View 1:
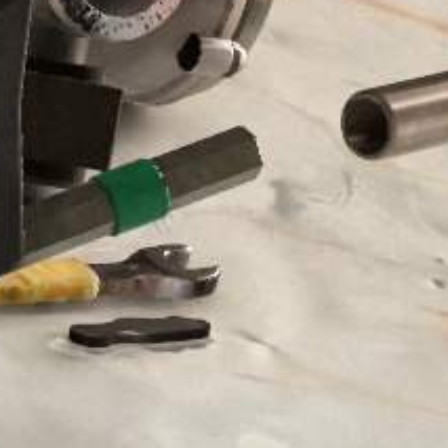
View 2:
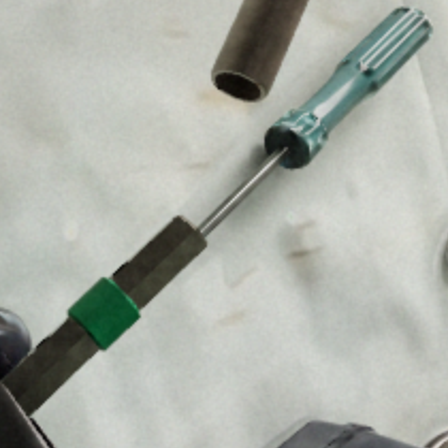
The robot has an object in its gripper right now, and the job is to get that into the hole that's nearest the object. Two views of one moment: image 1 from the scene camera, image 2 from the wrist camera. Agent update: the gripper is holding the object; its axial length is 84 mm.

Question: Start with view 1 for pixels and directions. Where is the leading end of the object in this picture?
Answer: (252, 150)
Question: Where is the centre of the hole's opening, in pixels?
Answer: (366, 126)
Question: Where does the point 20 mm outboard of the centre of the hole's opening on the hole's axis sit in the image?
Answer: (287, 145)
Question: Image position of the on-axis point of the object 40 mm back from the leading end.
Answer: (37, 231)
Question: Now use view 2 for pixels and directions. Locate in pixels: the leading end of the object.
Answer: (192, 229)
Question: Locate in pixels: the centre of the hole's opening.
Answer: (237, 86)
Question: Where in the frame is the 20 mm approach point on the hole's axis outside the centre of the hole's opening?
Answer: (200, 171)
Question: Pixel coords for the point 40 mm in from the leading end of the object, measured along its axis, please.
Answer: (38, 375)
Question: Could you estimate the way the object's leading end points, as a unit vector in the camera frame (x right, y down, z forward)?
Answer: [0.74, -0.66, 0.15]
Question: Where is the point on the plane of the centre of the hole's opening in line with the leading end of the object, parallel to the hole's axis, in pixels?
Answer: (252, 92)
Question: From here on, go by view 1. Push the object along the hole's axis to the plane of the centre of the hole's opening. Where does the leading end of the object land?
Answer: (378, 120)
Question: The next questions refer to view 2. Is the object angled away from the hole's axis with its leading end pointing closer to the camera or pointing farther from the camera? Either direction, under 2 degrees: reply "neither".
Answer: closer
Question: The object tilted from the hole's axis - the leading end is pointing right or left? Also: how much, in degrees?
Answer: right, 22 degrees
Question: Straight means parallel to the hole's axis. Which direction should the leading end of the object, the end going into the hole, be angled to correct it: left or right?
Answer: left
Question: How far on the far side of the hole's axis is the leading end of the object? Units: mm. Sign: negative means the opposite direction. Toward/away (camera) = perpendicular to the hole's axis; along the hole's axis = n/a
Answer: -0.1
